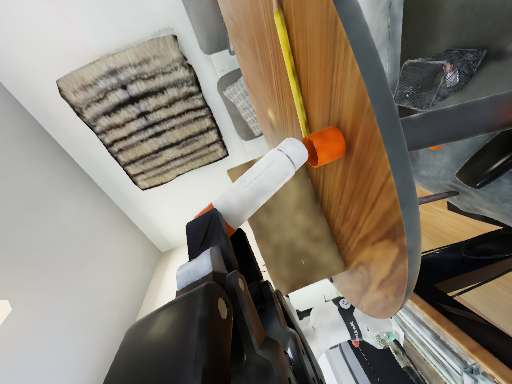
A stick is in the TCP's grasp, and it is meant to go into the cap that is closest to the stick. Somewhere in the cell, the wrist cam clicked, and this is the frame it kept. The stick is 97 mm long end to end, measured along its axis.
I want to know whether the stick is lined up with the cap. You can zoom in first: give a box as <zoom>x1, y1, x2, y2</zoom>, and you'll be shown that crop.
<zoom>170, 110, 330, 270</zoom>
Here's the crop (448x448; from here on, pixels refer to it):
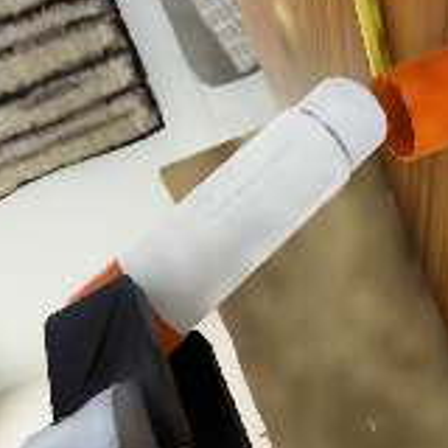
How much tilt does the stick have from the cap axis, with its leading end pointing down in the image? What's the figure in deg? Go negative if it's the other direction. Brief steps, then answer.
Leading end at (357, 107)
50 mm back along its center line: (236, 222)
If it were straight, that would be at (200, 171)
The difference has a component of 59.0 px down in the image
At about 3.5 px/mm, that's 59.0 / 3.5 = 16.9 mm
Its tail end leans asin(16.9 / 50) = 20° that way, so its leading end points up in the image
=> -20
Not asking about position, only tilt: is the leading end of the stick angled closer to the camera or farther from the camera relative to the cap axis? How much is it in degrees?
Farther, 13°
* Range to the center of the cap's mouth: 14.2 cm
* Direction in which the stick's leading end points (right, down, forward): [0.71, -0.68, 0.16]
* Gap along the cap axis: 8.9 mm
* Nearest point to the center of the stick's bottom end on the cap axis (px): (364, 129)
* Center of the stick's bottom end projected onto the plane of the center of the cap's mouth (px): (385, 96)
